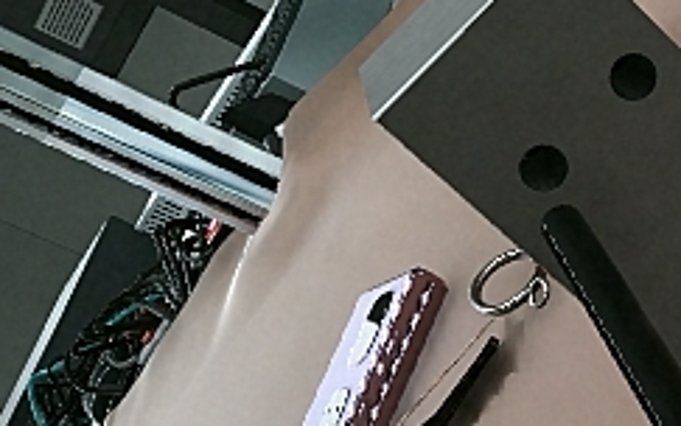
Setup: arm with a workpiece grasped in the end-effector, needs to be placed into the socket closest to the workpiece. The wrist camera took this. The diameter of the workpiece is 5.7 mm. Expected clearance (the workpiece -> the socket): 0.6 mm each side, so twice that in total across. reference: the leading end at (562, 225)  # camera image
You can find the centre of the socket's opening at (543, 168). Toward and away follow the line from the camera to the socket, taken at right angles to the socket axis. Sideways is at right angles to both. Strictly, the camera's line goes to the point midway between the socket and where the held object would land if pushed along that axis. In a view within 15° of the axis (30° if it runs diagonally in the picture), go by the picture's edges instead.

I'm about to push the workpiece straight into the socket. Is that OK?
No. Swing the workpiece's rear end 6 degrees nearer to the camera, pivoting on its leading end. Shift the workpiece 2 mm to the right and 1 mm nearer to the camera. Then slide it straight in.

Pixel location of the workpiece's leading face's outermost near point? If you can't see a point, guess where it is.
(551, 208)

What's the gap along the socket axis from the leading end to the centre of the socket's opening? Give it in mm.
26 mm

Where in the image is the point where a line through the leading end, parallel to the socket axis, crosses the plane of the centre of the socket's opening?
(534, 179)

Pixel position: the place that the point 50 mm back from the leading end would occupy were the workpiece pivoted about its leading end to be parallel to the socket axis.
(636, 348)
